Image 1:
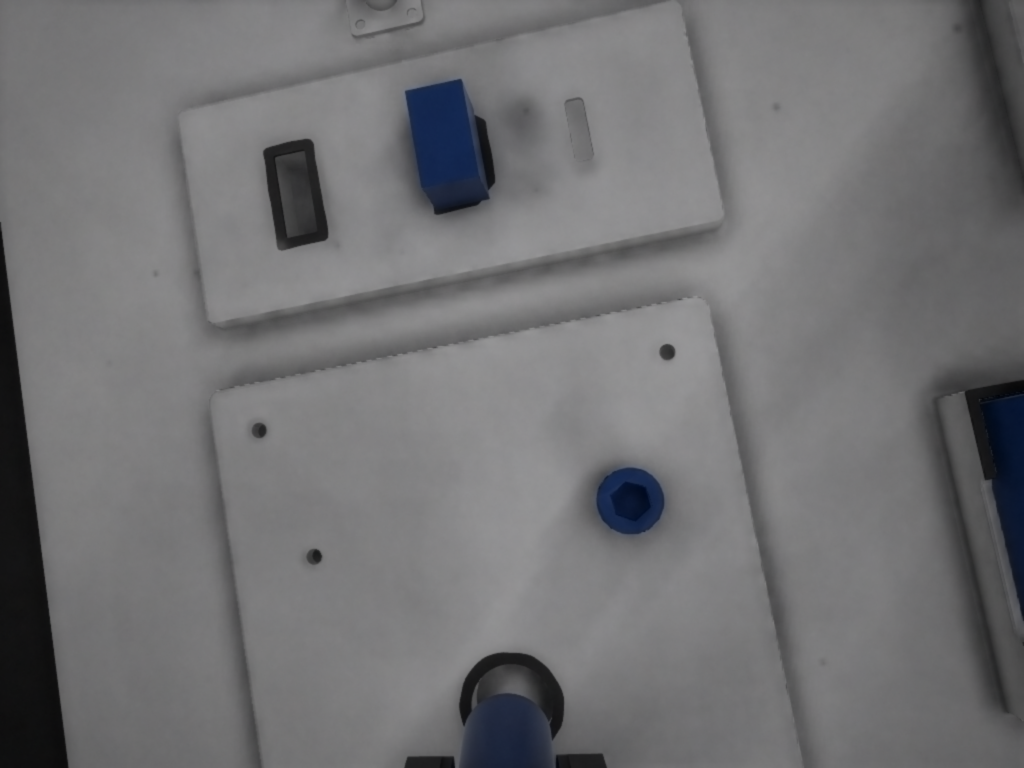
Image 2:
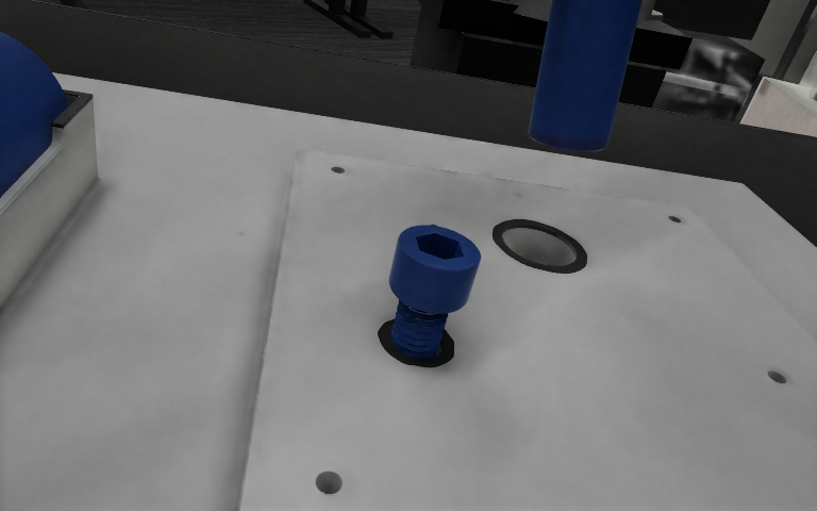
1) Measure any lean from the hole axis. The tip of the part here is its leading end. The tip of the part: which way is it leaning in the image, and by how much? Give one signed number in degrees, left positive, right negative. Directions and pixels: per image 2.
-7°

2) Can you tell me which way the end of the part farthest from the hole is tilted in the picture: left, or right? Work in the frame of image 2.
Left

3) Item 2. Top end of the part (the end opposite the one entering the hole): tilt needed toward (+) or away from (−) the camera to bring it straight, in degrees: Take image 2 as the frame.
4°

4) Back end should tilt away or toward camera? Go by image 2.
toward

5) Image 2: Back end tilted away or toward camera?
away

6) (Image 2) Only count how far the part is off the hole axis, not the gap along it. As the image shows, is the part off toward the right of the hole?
No

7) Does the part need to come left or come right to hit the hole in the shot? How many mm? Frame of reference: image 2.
Right, 1.8 mm

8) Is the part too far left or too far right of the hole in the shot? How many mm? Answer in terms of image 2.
Left, 1.8 mm
